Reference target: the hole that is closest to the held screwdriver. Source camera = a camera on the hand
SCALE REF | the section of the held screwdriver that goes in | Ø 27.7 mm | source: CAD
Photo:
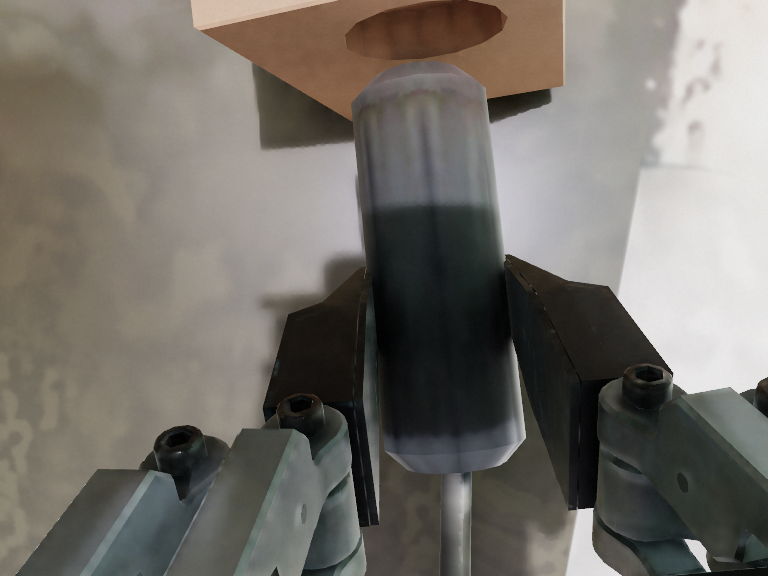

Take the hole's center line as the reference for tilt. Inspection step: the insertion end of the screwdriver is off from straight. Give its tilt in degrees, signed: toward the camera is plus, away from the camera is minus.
-7°
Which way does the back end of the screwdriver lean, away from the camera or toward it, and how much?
Toward the camera, 7 degrees.
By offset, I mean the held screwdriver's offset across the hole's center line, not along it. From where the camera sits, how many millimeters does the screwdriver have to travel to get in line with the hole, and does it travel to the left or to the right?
2.5 mm, to the right
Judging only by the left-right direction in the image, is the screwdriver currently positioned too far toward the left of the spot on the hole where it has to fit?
Yes
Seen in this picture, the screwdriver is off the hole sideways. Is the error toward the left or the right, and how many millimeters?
Toward the left, 2.5 mm
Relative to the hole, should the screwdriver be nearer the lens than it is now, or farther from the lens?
Nearer
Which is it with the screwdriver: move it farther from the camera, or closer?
Move it closer to the camera, 5.1 mm.
